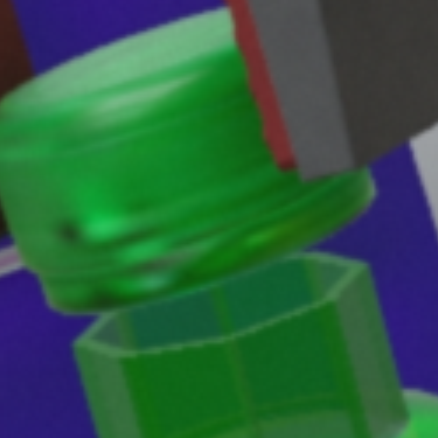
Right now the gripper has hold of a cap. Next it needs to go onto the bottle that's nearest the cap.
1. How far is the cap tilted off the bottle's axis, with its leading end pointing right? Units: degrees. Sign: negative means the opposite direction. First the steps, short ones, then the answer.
Leading end at (213, 250)
10 mm back along its center line: (172, 135)
If it were straight, that would be at (181, 133)
The difference has a component of 8.8 px left
At about 12.42 px/mm, that's 8.8 / 12.42 = 0.7 mm
Its upper end leans asin(0.7 / 10) = 4° that way, so its leading end points right
=> +4
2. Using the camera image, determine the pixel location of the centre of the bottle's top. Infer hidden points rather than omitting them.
(219, 303)
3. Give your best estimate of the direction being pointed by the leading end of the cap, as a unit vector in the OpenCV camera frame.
[0.33, 0.92, 0.18]
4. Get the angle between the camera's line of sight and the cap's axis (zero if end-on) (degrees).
79°
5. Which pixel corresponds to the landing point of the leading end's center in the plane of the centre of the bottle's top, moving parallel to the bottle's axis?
(224, 291)
